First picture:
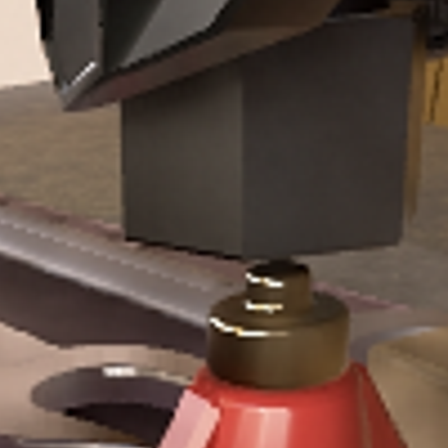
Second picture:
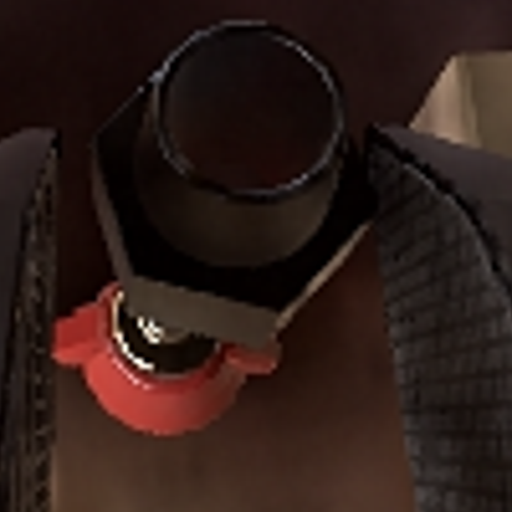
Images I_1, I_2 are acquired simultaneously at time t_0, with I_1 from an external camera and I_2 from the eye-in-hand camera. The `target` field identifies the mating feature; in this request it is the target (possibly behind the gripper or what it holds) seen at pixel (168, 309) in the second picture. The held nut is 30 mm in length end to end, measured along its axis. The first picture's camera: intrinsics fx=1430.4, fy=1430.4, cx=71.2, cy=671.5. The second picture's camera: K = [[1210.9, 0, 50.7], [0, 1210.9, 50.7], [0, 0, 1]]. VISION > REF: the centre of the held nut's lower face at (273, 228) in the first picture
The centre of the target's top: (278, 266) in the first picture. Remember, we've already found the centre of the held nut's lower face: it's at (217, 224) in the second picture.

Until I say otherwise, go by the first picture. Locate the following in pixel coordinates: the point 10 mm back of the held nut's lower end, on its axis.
(275, 96)
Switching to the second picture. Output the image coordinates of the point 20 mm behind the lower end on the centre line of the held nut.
(237, 154)
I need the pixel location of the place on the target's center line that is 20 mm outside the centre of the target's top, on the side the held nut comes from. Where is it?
(174, 260)
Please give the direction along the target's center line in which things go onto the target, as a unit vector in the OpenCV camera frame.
[0.06, 0.39, 0.92]
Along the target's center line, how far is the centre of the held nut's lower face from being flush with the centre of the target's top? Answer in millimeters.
1 mm
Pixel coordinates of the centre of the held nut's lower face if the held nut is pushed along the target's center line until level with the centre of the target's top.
(217, 225)
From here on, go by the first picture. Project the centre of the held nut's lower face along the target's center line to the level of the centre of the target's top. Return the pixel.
(273, 235)
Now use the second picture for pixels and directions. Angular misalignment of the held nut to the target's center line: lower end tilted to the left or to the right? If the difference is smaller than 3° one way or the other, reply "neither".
neither
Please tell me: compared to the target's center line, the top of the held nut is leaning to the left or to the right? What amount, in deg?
right, 1°
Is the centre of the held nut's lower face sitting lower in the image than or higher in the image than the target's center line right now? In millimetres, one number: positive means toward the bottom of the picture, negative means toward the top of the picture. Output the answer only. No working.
-8
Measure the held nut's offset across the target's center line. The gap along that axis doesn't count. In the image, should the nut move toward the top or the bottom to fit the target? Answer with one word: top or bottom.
bottom
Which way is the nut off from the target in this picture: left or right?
right
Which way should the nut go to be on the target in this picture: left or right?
left
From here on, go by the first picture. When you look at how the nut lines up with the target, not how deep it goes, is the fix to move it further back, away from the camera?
No
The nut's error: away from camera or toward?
Away from the camera.
